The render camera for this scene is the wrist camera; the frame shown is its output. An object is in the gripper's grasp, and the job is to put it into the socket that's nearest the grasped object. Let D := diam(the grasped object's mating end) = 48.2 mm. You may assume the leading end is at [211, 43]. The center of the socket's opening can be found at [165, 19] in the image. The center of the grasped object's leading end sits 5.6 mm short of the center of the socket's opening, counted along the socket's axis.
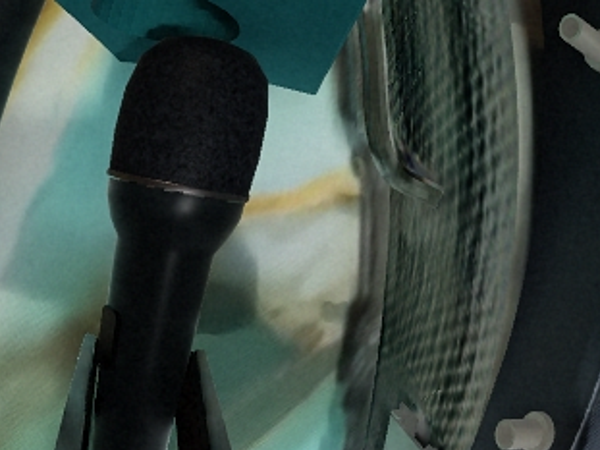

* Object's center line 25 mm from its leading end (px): [194, 110]
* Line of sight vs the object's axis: 75°
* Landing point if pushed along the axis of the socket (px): [214, 29]
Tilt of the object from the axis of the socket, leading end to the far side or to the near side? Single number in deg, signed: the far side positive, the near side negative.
-5
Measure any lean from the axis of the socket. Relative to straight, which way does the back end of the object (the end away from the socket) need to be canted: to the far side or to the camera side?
Camera side
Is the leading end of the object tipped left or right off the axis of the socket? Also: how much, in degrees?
0°
